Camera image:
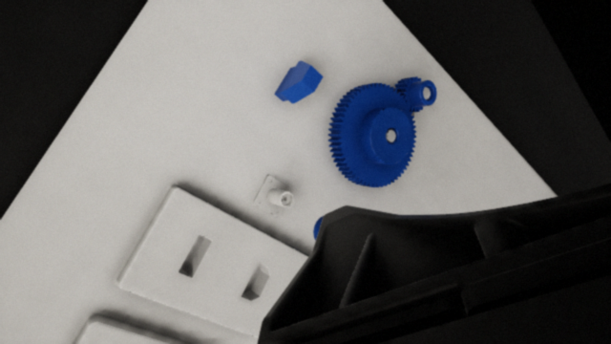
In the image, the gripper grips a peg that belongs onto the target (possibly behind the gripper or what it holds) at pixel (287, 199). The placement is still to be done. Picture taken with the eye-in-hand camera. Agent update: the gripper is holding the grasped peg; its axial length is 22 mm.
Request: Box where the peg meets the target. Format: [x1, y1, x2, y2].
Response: [240, 170, 350, 280]
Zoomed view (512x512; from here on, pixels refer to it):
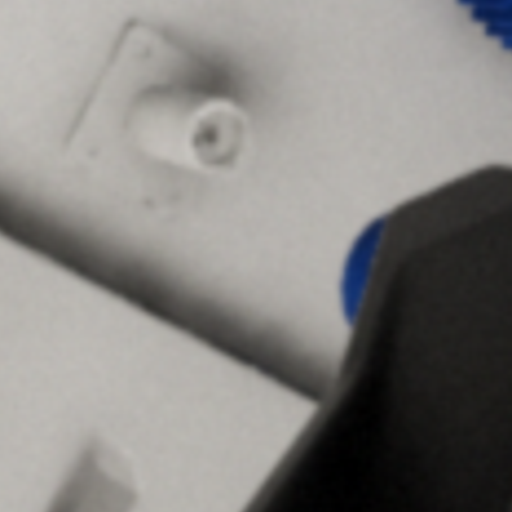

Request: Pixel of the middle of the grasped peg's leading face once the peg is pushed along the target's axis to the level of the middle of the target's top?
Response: (233,224)

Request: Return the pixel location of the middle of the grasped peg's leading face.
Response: (398,281)

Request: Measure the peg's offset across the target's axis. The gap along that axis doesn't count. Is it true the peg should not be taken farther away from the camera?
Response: Yes

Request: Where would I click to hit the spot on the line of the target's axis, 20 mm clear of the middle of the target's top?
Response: (317,162)

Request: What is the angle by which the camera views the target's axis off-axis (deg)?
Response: 30.6 degrees

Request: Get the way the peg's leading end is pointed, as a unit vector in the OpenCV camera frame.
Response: [-0.55, -0.04, 0.83]

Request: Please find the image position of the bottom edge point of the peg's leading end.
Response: (379,353)

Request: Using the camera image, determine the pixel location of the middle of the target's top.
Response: (220,137)

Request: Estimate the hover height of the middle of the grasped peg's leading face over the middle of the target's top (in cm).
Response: 3.22 cm

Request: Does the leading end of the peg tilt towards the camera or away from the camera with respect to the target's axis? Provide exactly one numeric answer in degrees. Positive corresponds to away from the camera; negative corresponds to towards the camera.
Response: -0.7
